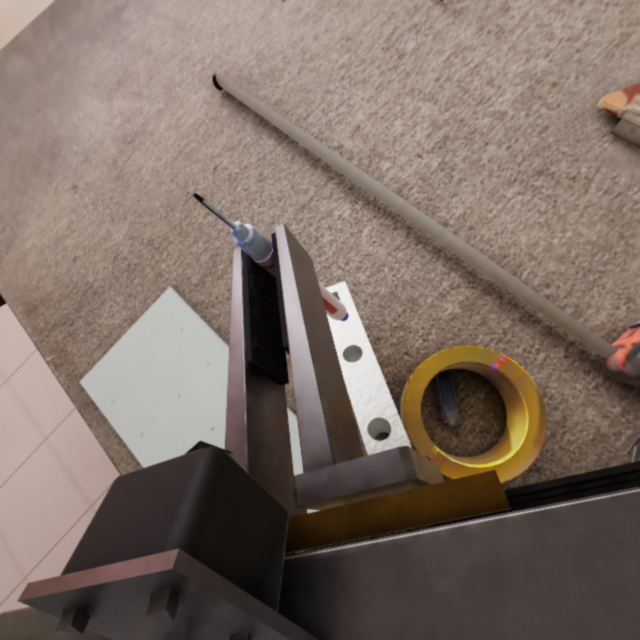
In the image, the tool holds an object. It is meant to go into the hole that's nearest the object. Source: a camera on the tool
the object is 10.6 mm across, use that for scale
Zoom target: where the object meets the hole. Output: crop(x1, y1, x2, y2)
crop(270, 230, 420, 380)
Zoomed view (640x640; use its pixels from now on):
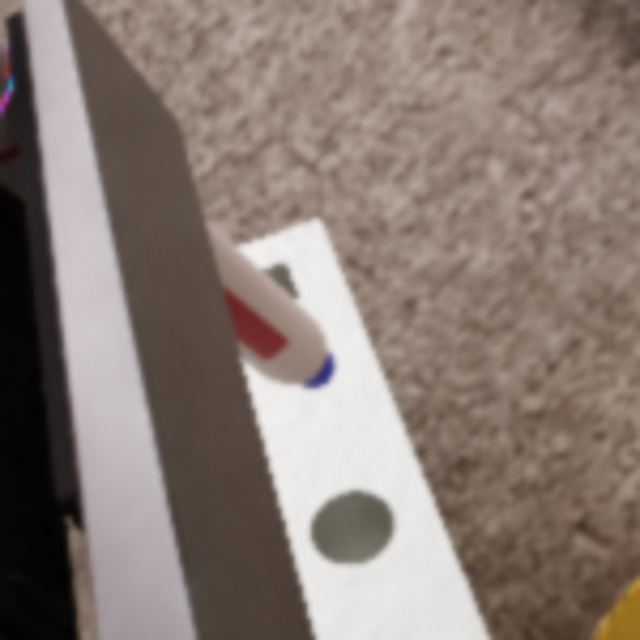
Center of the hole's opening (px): [352, 527]
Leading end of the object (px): [315, 369]
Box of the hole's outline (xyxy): [310, 490, 395, 565]
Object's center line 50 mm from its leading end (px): [163, 244]
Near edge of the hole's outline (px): [364, 563]
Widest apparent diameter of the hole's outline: 87 px
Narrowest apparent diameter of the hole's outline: 73 px
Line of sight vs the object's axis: 26°
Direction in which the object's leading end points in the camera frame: [0.41, 0.27, 0.87]
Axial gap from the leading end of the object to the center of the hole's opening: 40.1 mm
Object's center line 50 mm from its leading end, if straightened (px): [230, 116]
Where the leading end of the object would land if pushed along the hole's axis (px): [364, 513]
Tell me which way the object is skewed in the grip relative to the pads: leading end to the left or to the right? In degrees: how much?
0°
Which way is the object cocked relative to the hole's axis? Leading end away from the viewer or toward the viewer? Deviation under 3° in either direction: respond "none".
Away
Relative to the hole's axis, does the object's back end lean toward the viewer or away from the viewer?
Toward
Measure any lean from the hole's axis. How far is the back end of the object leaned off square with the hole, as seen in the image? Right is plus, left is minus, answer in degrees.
-14°
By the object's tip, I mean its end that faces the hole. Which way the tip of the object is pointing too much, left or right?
It points too much to the right.
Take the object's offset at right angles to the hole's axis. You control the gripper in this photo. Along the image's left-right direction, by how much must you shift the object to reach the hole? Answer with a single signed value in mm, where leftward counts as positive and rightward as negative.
+2.6 mm
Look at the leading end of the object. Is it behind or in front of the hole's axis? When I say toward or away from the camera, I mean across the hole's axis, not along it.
Behind
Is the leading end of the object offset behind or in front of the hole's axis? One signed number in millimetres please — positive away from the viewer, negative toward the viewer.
1.8
